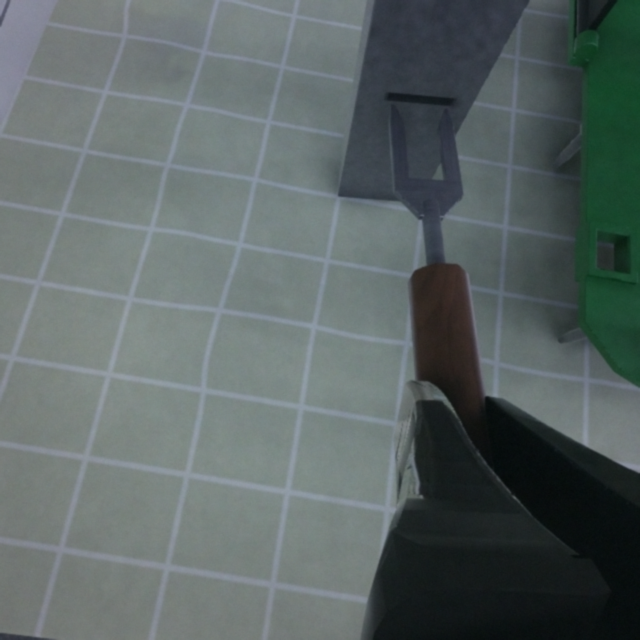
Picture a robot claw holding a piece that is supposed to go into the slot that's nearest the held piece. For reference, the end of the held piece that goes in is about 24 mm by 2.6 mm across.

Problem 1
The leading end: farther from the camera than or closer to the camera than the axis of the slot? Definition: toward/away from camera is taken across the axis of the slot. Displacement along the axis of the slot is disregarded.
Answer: closer
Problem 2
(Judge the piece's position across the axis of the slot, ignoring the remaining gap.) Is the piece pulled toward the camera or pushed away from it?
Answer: pulled
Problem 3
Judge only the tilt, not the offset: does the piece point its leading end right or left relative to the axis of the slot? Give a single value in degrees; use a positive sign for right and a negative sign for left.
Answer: -4
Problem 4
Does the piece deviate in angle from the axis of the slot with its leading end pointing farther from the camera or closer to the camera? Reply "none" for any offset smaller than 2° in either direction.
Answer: farther
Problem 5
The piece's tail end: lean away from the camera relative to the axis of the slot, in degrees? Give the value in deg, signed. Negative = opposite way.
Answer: -9
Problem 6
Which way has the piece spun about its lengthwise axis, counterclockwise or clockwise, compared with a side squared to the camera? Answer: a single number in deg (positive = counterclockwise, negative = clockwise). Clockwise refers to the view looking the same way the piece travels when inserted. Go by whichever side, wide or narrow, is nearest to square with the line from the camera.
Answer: -21
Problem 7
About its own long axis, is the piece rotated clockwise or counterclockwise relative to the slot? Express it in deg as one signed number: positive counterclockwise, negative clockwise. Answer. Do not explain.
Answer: -1
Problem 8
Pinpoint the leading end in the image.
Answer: (419, 109)
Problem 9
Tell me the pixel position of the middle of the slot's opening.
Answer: (420, 99)
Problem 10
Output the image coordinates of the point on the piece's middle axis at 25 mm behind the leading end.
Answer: (424, 159)
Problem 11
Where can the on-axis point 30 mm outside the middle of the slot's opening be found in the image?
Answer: (420, 167)
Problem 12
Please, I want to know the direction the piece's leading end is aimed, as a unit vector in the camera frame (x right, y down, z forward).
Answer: [0.01, -0.91, 0.42]
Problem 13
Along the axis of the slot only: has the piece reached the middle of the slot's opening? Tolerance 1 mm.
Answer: no
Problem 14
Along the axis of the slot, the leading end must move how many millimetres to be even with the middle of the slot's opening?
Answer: 5.8 mm
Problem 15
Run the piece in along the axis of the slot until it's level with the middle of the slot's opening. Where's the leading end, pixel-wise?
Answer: (419, 96)
